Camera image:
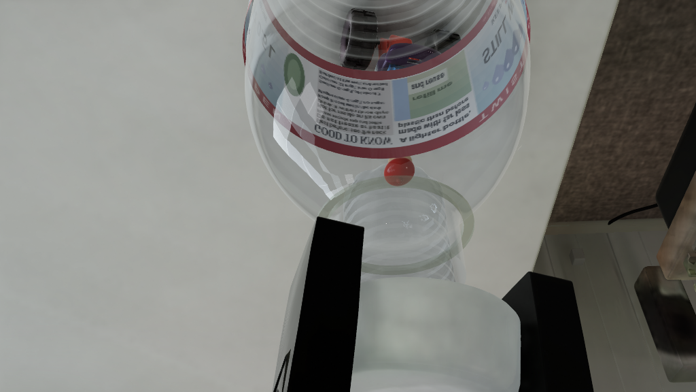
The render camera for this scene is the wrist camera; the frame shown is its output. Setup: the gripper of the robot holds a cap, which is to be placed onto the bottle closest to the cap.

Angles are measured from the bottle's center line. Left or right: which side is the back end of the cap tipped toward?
Left

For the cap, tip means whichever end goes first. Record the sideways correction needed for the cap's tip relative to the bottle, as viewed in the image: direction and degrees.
Left, 8°

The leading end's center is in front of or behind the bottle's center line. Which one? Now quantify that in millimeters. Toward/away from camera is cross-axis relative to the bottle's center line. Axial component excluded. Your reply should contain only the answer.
2.2 mm in front

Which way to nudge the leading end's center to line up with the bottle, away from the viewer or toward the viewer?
away

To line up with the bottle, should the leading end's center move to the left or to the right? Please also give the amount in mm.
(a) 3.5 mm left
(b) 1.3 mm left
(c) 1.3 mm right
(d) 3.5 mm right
a

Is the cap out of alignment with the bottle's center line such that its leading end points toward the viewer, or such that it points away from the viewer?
toward

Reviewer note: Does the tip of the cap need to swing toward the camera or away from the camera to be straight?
The tip needs to swing 7° away from the camera.

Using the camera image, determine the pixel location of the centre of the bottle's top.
(397, 281)

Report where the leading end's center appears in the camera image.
(423, 316)

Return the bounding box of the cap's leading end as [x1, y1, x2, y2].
[330, 275, 520, 349]

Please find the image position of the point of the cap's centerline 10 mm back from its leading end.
(418, 382)

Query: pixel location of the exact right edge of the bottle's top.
(467, 276)

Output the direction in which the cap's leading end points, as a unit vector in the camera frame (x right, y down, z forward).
[0.13, -0.83, 0.54]

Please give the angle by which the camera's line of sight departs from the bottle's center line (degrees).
58

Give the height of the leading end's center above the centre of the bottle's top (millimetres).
8.0

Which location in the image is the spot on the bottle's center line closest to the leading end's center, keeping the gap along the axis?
(400, 325)

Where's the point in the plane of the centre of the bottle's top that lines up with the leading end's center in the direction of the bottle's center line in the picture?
(418, 272)
